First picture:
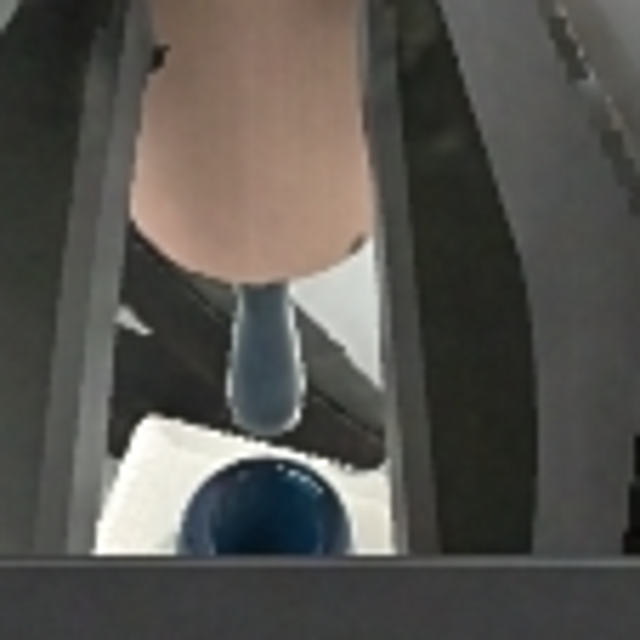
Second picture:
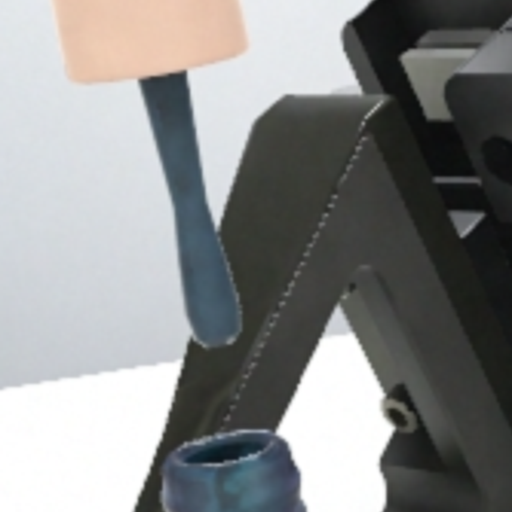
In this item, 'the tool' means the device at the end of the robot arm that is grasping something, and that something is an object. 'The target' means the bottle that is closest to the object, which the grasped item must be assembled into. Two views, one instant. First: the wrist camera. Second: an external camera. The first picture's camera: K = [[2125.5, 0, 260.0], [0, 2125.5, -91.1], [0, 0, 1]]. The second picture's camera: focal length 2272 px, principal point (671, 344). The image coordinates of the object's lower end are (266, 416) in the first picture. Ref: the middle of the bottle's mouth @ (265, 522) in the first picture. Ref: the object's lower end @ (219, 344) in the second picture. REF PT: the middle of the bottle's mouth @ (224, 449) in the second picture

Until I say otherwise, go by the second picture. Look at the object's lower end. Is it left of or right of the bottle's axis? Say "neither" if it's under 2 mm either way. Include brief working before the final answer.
Leading end at (219, 344), bottle at (224, 449)
Gap along the axis ≈ 9.8 mm
Pushed straight in, it lands at (240, 449)
Its miss has a component of 15.6 px right
Scale that way ≈ 11.46 px/mm
Offset = 15.6 / 11.46 = 1.4 mm
=> neither

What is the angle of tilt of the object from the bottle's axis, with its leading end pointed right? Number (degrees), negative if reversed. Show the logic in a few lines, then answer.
Leading end at (219, 344)
20 mm back along its center line: (172, 122)
If it were straight, that would be at (177, 121)
The difference has a component of 4.8 px left
At about 11.94 px/mm, that's 4.8 / 11.94 = 0.4 mm
Its rear end leans asin(0.4 / 20) = 1° that way, so its leading end points right
=> 1

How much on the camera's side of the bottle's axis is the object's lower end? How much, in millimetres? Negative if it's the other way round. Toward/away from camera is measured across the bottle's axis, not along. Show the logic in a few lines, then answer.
The second picture: leading end at (219, 344), bottle at (224, 449)
The first picture: leading end at (266, 416), bottle at (265, 522)
Let g be the gap along the axis, d the offset away from the second picture's camera, and s the offset to the right in the second picture
s ≈ 1.4 mm
In the second picture it looks 9.1 mm out along the axis: 0.96 g + 0.28 d = 9.1
In the first picture it looks 0.2 mm across the axis (right is positive): -0.84 d - 0.54 s = 0.2
Solving: g = 9.8 mm, d = -1.1 mm
=> 1.1
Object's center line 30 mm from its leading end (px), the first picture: (259, 115)
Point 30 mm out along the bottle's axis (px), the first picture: (260, 242)
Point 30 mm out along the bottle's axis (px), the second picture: (160, 120)
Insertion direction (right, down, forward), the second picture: [0.13, 0.96, 0.26]
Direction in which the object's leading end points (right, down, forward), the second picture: [0.15, 0.96, 0.25]
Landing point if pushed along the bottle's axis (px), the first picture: (267, 499)

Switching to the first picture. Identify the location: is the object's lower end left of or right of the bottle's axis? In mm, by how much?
Right, 0.2 mm
